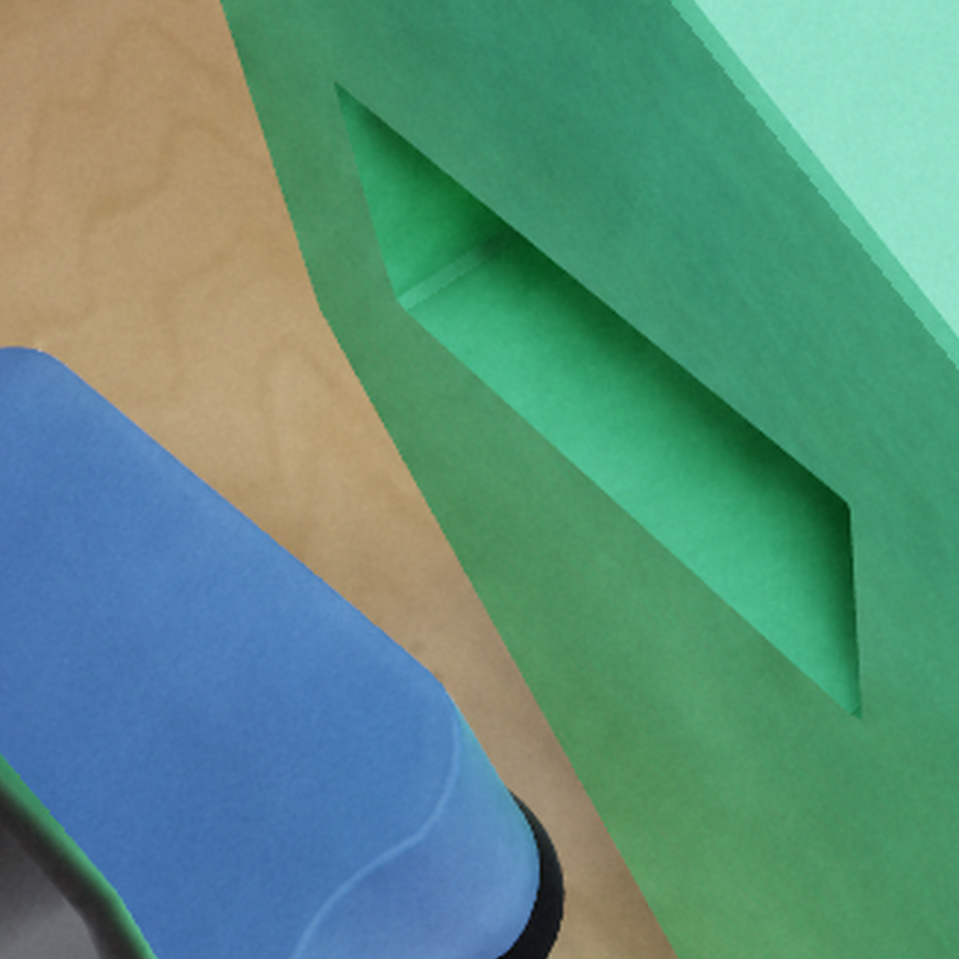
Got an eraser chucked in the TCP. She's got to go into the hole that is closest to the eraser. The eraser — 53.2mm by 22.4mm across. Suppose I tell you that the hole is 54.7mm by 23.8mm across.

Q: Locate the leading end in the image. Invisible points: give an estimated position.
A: (301, 581)
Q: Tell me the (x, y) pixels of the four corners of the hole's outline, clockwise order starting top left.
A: (332, 78), (853, 506), (862, 725), (394, 301)
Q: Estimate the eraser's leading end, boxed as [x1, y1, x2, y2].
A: [34, 327, 580, 847]
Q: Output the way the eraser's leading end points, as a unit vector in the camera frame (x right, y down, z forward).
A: [0.68, -0.69, 0.25]
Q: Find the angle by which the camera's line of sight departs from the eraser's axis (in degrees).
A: 85°
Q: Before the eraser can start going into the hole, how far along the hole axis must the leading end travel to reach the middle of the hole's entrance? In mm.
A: 24 mm
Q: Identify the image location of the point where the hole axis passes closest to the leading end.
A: (301, 581)
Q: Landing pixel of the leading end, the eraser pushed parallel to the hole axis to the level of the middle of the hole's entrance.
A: (585, 385)
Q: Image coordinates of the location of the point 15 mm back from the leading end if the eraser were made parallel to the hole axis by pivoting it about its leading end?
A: (106, 715)
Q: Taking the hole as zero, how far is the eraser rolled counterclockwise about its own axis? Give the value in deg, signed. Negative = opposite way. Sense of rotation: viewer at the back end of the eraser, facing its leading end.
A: 1
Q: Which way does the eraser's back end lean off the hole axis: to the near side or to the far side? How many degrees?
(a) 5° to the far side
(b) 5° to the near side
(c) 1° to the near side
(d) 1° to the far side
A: a
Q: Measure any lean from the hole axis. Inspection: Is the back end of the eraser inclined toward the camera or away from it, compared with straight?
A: The back end is inclined 5° away from the camera.
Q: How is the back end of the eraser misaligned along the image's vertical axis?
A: Tilted down
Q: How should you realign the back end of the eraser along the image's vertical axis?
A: Tilt it up
